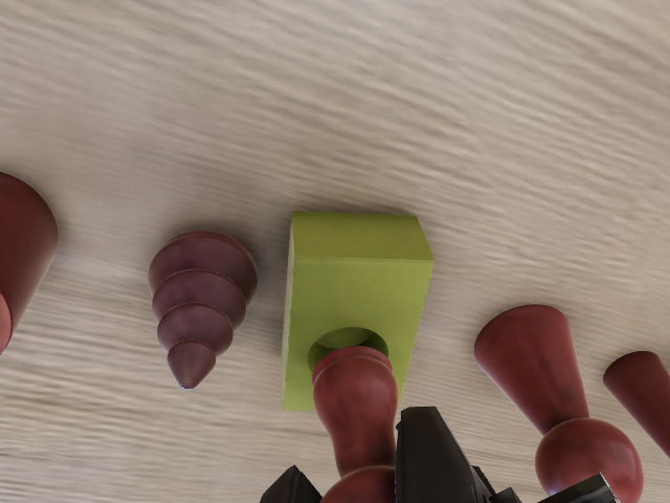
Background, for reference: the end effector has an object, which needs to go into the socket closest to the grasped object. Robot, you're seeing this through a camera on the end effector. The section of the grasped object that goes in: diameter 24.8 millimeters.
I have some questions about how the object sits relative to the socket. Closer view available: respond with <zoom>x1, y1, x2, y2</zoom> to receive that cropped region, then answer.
<zoom>210, 233, 480, 503</zoom>
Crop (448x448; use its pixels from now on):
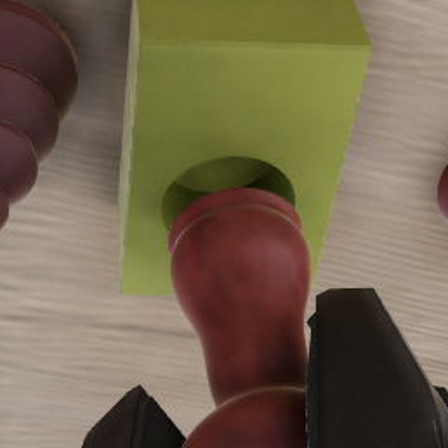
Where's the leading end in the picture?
(234, 234)
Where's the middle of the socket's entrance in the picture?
(228, 207)
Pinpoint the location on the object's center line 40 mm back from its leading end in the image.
(269, 432)
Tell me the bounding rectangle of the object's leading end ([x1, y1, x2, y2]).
[167, 184, 301, 281]
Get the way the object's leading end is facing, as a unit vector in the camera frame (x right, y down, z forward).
[-0.10, -0.55, 0.83]
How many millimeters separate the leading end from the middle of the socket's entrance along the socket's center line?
11.5 mm
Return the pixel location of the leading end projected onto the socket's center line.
(235, 252)
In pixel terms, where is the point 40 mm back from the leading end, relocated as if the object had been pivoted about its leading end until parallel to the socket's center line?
(267, 436)
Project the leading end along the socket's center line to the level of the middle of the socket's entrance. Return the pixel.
(227, 190)
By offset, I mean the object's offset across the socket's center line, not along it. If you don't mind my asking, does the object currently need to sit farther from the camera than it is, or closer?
farther
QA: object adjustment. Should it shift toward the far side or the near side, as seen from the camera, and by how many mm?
Far side, 4.6 mm
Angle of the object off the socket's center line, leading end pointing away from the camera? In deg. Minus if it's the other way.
1.4
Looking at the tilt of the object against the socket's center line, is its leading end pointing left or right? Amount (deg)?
Left, 0.6°
